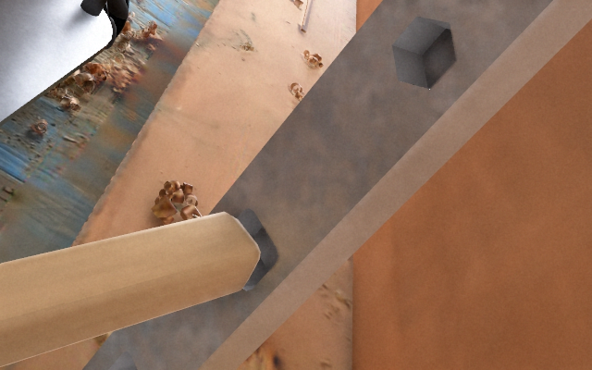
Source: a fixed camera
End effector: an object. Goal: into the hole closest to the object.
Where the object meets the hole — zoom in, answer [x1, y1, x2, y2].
[0, 40, 330, 370]
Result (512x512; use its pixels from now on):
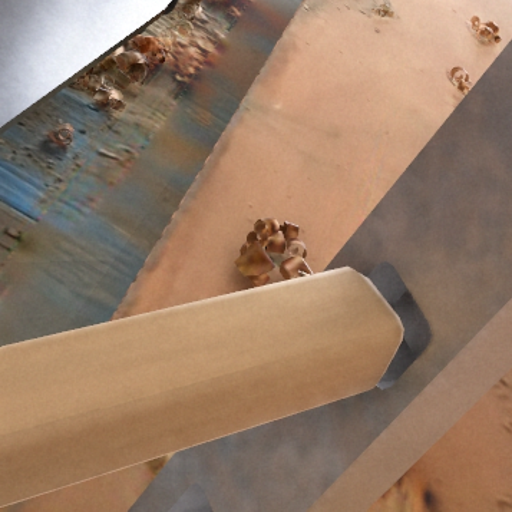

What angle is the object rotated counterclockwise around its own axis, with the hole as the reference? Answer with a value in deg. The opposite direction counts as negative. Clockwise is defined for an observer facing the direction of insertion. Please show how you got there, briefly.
Across its leading end, its midline runs from (346, 292) to (396, 358)
Matched to the hole, that would run from (348, 289) to (394, 362)
So it's rolled about 6° counterclockwise
So: 6

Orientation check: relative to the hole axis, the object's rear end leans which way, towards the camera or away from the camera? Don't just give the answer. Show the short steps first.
If it were straight, the object would be seen about 45° from end-on
It's seen about 53° from end-on
Its rear end leans 53 - 45 = 8° away from the camera, so its leading end points towards the camera
So: Away

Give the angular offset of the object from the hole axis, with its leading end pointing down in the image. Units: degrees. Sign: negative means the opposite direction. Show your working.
Leading end at (370, 325)
50 mm back along its center line: (128, 391)
If it were straight, that would be at (145, 342)
The difference has a component of 48.4 px down in the image
At about 6.37 px/mm, that's 48.4 / 6.37 = 7.6 mm
Its rear end leans asin(7.6 / 50) = 9° that way, so its leading end points up in the image
So: -9

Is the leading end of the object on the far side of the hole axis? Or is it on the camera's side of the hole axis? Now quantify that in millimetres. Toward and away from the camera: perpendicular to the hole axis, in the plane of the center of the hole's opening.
0.1 mm to the camera's side
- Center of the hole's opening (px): (383, 325)
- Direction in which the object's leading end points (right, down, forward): [0.72, -0.15, 0.68]
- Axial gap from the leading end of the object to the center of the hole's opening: 3.7 mm
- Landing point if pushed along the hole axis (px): (384, 323)
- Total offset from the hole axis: 0.3 mm
